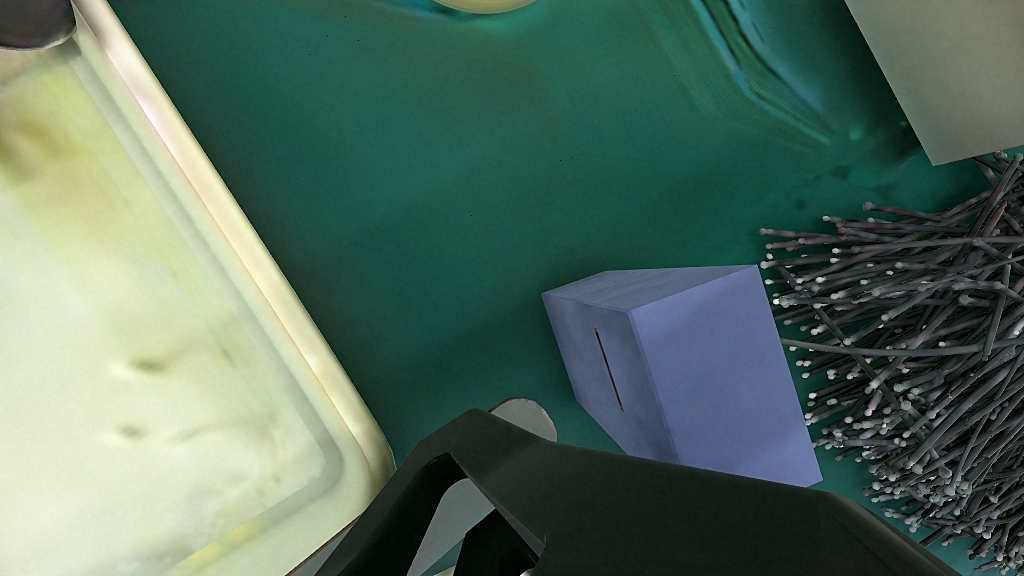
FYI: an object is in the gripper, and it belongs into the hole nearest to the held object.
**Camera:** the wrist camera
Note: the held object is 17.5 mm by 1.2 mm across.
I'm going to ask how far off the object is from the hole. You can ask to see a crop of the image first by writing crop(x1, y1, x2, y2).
crop(330, 176, 730, 576)
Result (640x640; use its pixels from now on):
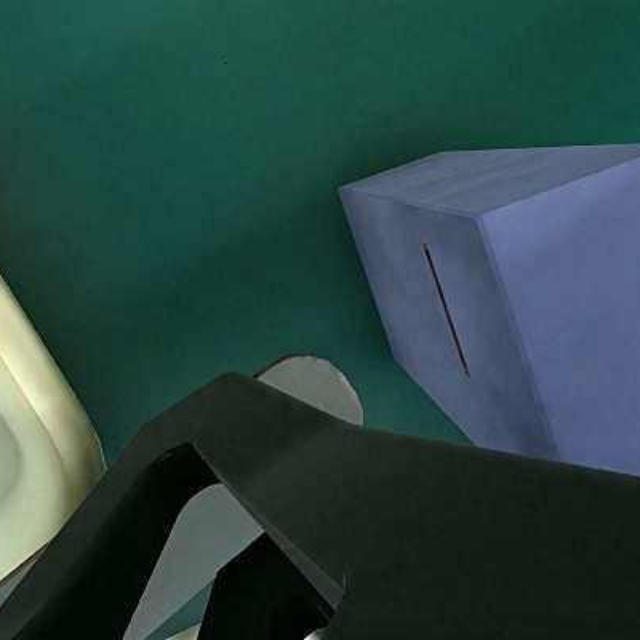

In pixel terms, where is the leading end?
(347, 381)

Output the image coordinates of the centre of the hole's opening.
(446, 309)

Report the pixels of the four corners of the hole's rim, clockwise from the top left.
(424, 248), (428, 250), (468, 371), (463, 367)

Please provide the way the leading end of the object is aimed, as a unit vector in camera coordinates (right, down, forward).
[0.78, -0.59, 0.21]

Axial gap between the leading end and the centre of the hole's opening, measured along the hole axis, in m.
0.0171 m

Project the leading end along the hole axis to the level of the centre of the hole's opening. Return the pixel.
(470, 334)

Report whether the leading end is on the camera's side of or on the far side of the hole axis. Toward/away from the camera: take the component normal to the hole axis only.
Camera's side

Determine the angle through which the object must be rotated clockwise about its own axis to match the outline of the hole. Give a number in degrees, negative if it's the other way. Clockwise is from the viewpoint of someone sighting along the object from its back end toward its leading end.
-9.2

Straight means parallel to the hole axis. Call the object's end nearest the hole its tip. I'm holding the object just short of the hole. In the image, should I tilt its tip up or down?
Down

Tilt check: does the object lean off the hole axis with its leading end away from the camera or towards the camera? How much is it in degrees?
Away, 1.9°
